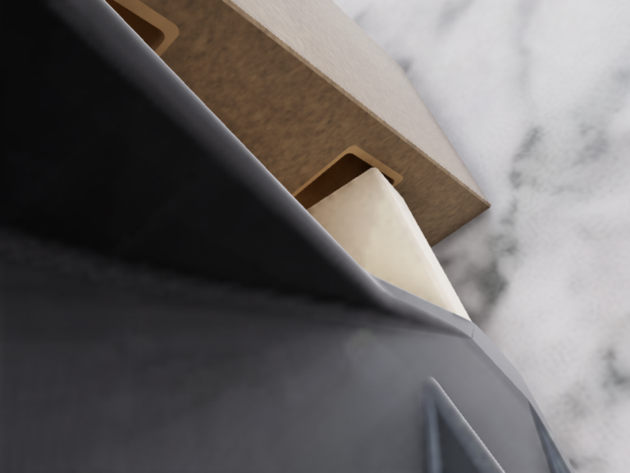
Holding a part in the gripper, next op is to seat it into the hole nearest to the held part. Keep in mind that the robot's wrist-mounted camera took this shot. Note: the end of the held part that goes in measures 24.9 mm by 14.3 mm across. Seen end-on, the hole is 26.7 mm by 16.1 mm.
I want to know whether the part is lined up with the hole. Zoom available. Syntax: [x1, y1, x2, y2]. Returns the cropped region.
[160, 90, 420, 350]
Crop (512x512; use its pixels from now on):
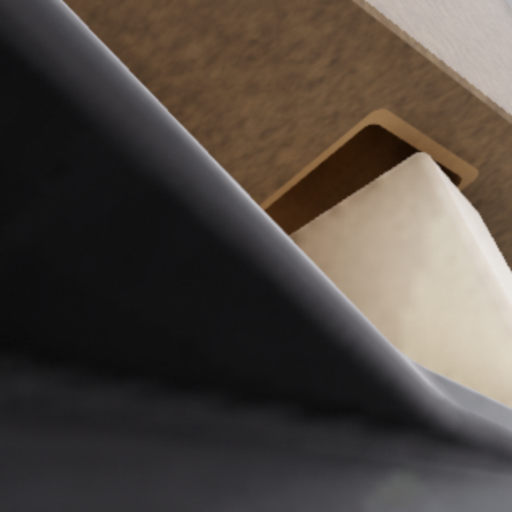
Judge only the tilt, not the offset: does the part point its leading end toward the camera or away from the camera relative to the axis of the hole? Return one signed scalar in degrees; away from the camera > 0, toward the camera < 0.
+1
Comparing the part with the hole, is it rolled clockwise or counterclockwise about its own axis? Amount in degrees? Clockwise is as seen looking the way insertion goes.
10° clockwise
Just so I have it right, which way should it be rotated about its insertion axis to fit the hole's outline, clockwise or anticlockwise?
Anticlockwise
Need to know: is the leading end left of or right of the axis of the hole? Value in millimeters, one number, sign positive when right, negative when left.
+1.6
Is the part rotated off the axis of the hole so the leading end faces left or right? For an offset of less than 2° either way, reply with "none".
none
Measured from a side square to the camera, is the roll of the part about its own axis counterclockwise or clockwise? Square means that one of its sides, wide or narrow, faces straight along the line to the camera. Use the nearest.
Counterclockwise
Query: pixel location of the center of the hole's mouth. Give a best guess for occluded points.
(313, 238)
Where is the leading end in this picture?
(338, 251)
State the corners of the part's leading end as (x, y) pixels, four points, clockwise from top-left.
(190, 294), (421, 143), (478, 210), (268, 341)
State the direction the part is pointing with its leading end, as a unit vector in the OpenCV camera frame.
[-0.34, -0.79, 0.52]
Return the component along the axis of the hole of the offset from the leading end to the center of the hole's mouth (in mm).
2.3
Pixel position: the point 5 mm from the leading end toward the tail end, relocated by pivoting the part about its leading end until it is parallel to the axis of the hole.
(357, 293)
